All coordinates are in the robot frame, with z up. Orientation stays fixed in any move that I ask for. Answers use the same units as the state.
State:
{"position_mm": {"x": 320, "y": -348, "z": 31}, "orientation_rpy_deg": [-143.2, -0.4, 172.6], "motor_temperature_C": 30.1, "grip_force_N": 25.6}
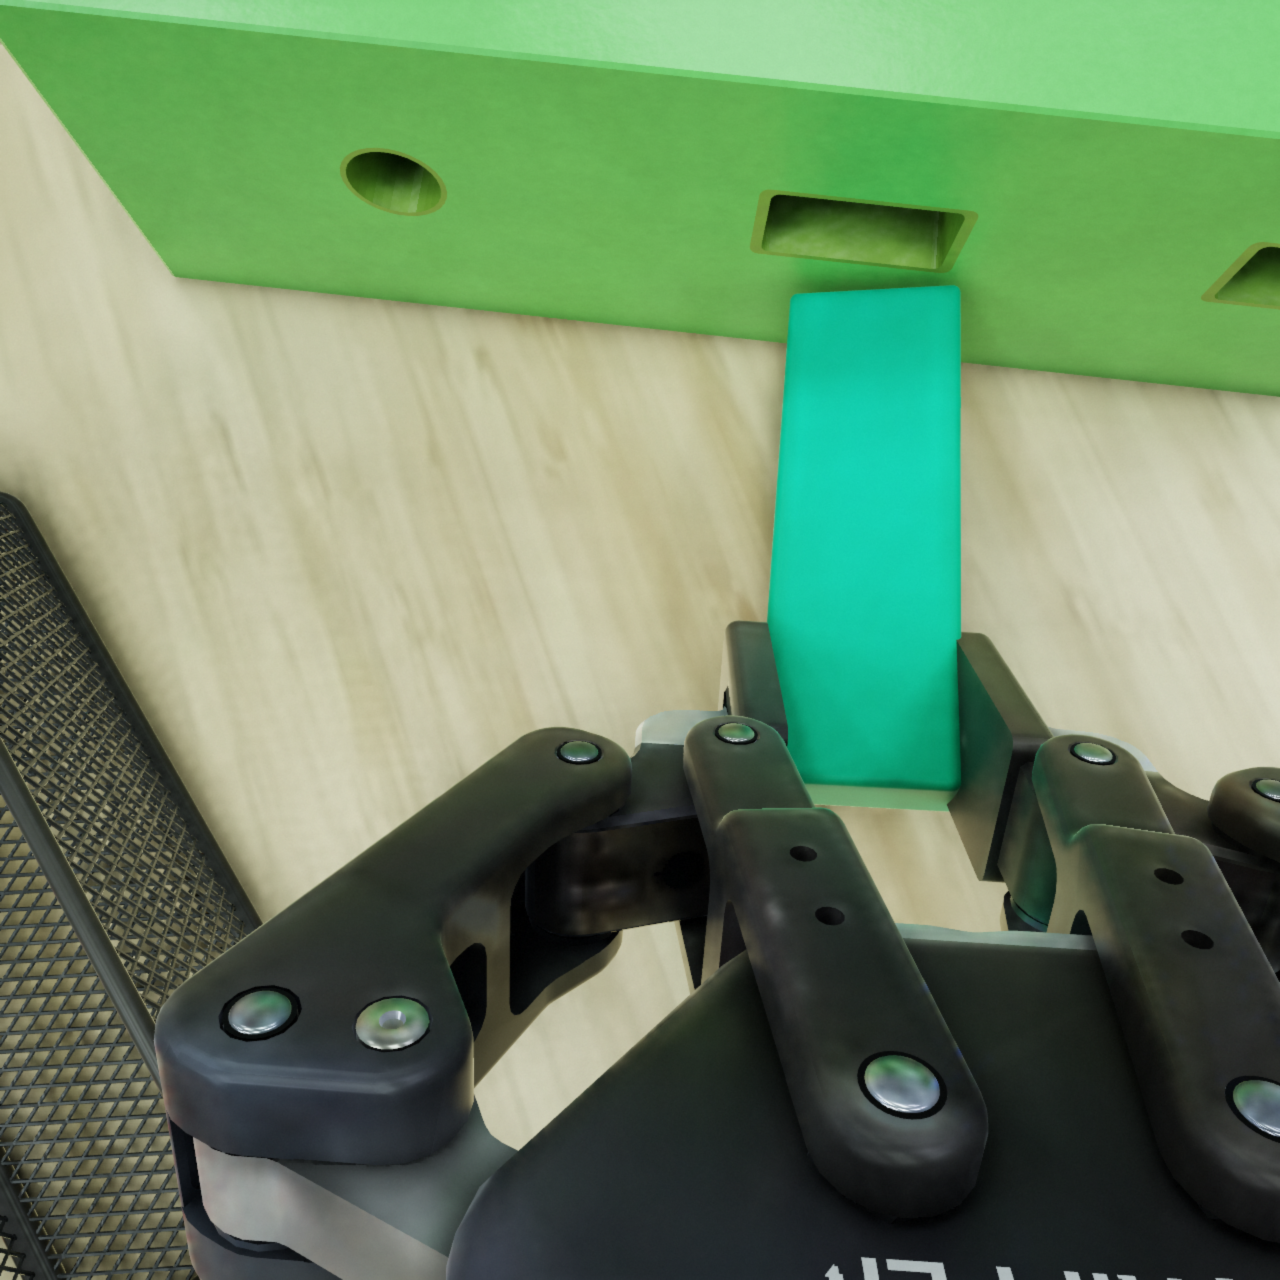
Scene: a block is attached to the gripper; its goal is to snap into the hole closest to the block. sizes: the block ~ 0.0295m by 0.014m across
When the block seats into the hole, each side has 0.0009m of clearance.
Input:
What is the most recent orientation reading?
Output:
[-143.2, -0.4, 172.6]
